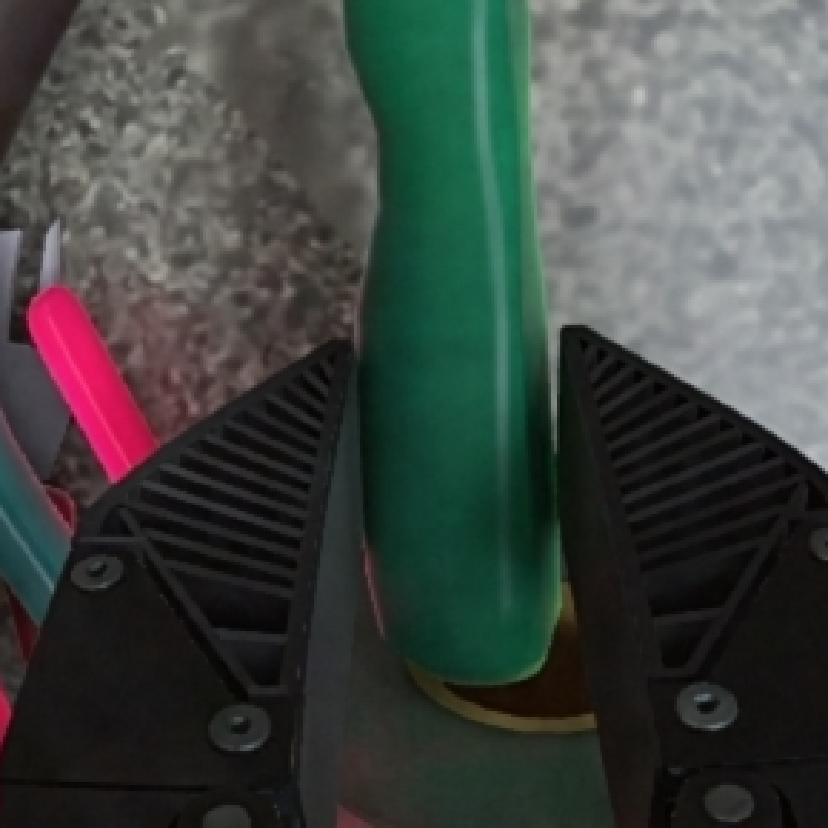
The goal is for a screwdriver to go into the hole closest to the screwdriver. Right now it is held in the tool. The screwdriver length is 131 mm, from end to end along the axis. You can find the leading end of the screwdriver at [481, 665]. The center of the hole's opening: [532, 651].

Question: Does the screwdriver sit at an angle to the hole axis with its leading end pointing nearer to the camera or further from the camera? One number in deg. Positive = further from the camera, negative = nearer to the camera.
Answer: -12
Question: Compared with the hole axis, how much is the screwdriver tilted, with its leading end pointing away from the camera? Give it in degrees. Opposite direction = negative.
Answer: -12
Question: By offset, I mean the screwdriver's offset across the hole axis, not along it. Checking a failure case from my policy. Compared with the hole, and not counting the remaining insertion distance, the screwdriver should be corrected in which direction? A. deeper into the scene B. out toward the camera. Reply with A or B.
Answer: A
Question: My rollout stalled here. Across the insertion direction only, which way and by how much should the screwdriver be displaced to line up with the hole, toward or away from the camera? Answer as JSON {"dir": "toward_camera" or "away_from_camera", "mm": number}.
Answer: {"dir": "away_from_camera", "mm": 4}
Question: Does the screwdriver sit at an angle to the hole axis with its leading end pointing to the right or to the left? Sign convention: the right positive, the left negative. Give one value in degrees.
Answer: 1
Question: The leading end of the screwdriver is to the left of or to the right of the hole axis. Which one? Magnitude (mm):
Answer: left, 7 mm
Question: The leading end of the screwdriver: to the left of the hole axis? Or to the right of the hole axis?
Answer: left
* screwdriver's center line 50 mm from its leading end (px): [456, 307]
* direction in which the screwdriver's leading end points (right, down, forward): [0.04, 0.97, 0.25]
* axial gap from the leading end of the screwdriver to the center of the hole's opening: 2 mm
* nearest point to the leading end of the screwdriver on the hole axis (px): [531, 641]
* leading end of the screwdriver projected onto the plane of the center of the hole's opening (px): [482, 675]
